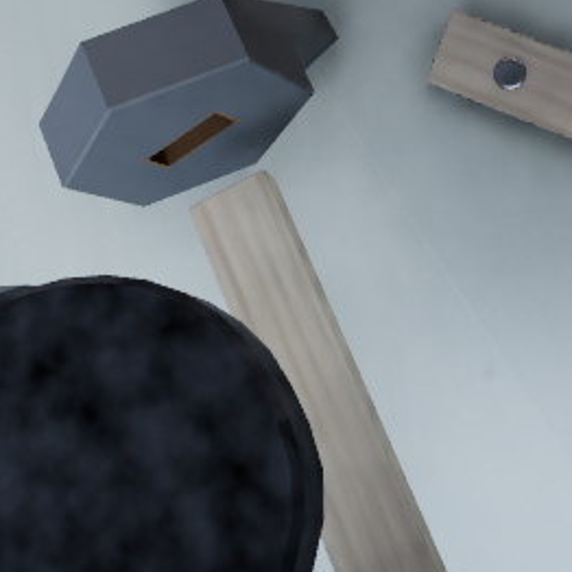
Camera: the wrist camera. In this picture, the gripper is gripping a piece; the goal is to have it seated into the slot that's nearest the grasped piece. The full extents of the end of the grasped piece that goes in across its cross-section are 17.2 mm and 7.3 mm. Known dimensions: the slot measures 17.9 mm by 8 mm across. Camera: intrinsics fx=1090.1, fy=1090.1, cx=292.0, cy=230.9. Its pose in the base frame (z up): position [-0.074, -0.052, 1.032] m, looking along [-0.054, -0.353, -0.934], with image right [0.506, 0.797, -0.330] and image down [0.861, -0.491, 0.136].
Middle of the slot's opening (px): x=191, y=140
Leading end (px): x=231, y=192
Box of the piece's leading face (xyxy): [187, 167, 274, 216]
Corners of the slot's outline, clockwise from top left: x=147, y=159, x=215, y=113, x=235, y=121, x=169, y=166
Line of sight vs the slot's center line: 65 degrees
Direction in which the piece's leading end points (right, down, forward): [-0.38, -0.87, 0.32]
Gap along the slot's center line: 14.8 mm
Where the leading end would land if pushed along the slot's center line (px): x=204, y=130
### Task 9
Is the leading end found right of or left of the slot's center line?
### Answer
Right
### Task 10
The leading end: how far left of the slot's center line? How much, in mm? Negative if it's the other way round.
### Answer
-3.2
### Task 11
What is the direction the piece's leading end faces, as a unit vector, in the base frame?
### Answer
[-0.96, 0.01, -0.29]
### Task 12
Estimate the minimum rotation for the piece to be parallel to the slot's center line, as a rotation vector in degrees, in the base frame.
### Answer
[0, 0, 0]
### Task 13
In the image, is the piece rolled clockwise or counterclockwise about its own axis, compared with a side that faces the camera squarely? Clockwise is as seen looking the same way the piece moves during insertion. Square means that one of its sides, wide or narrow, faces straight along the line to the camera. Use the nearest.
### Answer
Counterclockwise
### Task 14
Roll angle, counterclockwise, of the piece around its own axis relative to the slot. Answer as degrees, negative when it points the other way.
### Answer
-11
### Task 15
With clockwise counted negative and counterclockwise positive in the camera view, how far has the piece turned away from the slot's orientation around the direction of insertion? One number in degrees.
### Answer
-11°
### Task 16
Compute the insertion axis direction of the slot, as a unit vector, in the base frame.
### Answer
[-0.96, 0.00, -0.29]
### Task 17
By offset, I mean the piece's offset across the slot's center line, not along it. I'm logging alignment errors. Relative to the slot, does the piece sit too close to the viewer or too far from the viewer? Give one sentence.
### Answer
It sits too close to the viewer.
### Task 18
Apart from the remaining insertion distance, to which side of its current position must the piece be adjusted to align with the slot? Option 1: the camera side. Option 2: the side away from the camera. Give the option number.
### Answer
2
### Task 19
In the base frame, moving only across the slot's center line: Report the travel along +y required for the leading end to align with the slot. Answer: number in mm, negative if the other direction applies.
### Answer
-3.7
